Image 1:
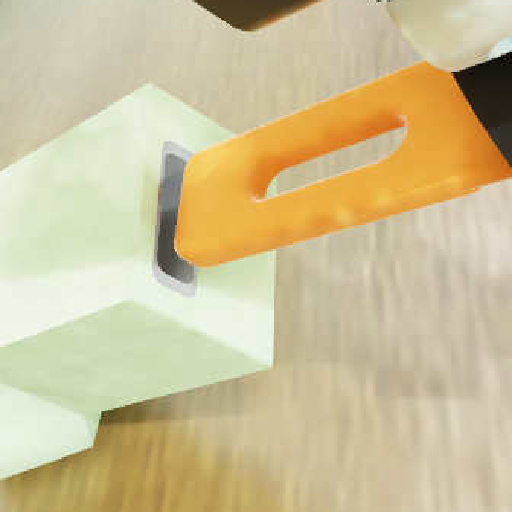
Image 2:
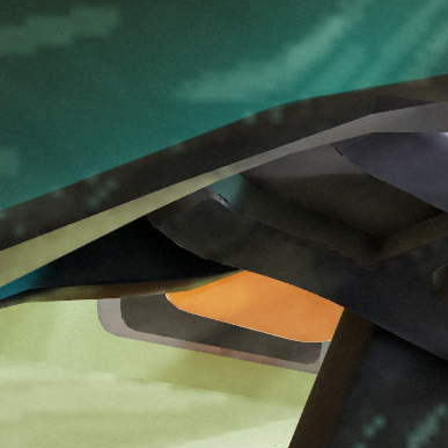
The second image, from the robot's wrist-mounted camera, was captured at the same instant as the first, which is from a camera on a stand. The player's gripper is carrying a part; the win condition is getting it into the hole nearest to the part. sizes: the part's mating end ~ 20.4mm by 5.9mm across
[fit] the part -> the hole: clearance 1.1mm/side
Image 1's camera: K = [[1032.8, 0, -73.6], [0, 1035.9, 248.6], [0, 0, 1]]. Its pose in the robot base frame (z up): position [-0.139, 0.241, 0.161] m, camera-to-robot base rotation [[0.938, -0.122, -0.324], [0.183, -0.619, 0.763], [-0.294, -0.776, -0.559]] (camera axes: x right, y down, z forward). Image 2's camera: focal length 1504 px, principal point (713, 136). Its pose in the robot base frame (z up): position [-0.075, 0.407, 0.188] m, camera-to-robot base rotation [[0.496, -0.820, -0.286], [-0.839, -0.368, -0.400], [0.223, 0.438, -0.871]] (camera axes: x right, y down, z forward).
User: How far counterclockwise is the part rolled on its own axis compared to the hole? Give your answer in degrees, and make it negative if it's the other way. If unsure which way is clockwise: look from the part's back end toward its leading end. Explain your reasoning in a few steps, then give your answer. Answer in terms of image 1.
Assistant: Across its leading end, its midline runs from (180, 263) to (193, 166)
Matched to the hole, that would run from (181, 264) to (192, 165)
So it's rolled about 1° clockwise
So: -1

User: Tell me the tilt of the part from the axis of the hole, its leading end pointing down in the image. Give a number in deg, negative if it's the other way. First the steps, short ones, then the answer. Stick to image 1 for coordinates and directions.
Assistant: Leading end at (187, 214)
30 mm back along its center line: (348, 157)
If it were straight, that would be at (345, 145)
The difference has a component of 12.6 px down in the image
At about 7.17 px/mm, that's 12.6 / 7.17 = 1.8 mm
Its back end leans asin(1.8 / 30) = 3° that way, so its leading end points up in the image
So: -3

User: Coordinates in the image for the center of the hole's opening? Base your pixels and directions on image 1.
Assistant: (179, 217)

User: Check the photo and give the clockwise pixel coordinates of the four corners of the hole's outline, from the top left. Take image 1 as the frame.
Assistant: (165, 149), (200, 169), (192, 287), (156, 269)

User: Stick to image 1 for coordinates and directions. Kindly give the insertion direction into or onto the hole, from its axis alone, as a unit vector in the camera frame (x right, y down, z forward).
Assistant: [-0.54, 0.30, 0.79]

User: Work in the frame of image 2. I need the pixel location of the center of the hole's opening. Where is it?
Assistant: (227, 308)

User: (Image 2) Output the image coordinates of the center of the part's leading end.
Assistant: (237, 301)

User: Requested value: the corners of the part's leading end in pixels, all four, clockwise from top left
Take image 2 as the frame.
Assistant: (158, 249), (312, 294), (310, 350), (153, 309)

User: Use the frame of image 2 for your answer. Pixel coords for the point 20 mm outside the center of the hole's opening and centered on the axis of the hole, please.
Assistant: (361, 252)

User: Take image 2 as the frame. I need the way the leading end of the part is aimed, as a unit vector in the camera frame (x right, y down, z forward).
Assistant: [-0.81, 0.32, 0.49]

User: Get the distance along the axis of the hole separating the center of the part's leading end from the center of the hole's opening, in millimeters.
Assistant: 1.6

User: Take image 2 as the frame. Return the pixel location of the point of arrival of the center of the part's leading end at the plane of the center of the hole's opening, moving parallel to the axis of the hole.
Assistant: (227, 305)

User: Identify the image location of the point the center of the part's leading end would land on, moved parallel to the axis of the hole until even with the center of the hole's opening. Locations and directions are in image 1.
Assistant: (180, 217)
